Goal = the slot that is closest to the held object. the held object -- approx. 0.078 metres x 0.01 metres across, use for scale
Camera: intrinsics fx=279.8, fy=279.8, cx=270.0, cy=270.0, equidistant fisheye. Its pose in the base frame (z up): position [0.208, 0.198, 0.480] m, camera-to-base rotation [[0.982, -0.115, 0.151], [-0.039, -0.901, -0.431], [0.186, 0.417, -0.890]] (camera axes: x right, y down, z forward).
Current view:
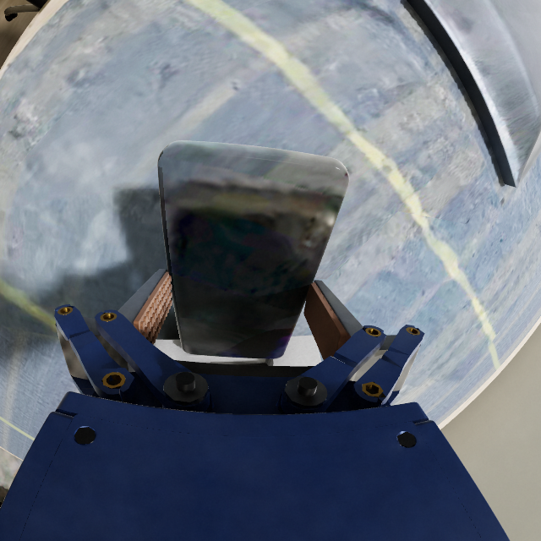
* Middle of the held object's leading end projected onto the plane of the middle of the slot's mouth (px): (232, 356)
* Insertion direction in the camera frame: [-0.16, 0.65, 0.75]
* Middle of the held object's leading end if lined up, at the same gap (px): (222, 360)

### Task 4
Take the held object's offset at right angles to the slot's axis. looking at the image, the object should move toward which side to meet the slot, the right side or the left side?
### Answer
the left side

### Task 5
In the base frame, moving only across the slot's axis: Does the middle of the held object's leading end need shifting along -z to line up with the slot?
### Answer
No

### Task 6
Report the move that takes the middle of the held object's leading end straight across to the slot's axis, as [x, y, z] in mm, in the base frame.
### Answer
[-8.6, -1.2, 4.9]

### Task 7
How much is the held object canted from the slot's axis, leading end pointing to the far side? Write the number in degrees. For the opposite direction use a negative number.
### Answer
-4
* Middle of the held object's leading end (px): (232, 353)

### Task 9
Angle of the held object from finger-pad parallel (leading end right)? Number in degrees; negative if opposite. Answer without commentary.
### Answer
0

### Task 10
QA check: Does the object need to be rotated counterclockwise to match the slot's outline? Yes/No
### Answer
Yes

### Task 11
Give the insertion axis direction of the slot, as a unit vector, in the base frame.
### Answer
[-0.12, -0.90, -0.42]

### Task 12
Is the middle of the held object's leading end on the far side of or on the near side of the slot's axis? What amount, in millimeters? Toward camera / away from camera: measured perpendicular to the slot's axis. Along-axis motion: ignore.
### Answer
6.4 mm to the far side

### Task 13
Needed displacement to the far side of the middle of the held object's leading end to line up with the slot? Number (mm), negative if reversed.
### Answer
-6.4
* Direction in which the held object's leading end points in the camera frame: [-0.15, 0.70, 0.70]
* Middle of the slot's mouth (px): (222, 362)

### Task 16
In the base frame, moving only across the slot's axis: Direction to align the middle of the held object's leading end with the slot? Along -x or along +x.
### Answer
-x
